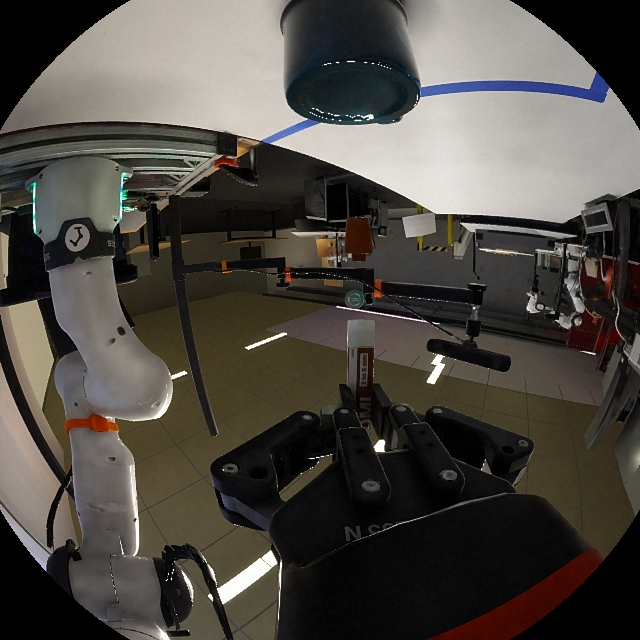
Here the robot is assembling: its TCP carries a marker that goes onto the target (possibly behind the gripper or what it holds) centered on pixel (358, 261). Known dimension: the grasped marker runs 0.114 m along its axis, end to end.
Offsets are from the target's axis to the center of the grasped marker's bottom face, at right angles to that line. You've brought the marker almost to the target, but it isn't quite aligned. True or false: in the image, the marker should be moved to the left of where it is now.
True
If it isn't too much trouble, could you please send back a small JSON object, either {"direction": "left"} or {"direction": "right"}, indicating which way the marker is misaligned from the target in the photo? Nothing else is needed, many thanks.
{"direction": "right"}
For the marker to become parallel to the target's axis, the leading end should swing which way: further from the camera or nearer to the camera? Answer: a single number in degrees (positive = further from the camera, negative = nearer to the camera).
-21
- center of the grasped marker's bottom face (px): [361, 320]
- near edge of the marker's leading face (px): [361, 319]
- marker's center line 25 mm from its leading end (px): [360, 359]
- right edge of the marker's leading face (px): [375, 320]
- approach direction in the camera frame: [-0.04, -0.96, -0.28]
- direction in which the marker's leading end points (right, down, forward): [0.02, -1.00, 0.07]
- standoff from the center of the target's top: 37.6 mm
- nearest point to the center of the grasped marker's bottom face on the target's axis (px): [359, 316]
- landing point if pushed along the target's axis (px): [361, 262]
